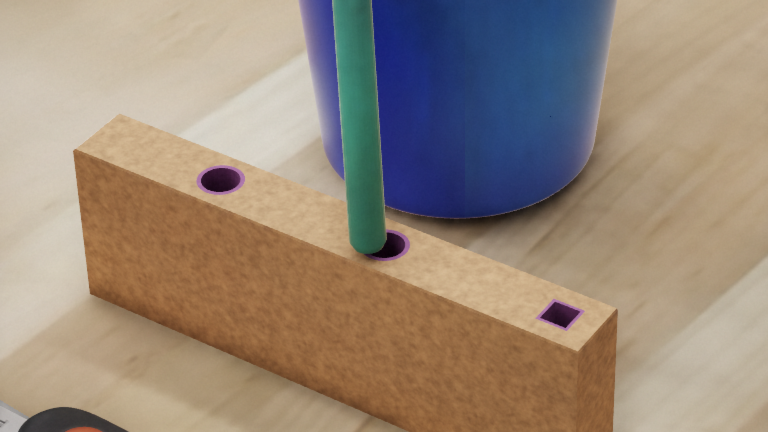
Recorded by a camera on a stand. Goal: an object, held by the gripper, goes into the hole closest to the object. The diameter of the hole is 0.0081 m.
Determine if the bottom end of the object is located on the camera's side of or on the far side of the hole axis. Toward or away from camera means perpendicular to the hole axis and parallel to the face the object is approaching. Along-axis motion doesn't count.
Camera's side
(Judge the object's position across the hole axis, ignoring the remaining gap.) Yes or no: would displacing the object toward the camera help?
No
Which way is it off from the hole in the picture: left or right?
Left
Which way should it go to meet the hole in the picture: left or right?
Right
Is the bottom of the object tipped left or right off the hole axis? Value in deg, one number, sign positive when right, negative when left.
2
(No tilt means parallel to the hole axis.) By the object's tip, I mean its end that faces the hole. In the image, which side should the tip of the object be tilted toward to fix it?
Left
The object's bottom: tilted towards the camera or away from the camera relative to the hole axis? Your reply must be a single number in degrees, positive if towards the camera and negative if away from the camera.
12
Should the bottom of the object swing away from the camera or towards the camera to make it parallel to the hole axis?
Away
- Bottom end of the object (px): (368, 247)
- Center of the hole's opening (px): (384, 245)
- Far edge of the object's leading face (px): (368, 238)
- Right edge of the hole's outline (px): (405, 244)
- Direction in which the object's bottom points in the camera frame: [0.06, 0.89, 0.45]
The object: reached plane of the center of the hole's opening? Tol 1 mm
Yes
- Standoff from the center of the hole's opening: 1.0 mm
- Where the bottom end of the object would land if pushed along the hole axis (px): (368, 251)
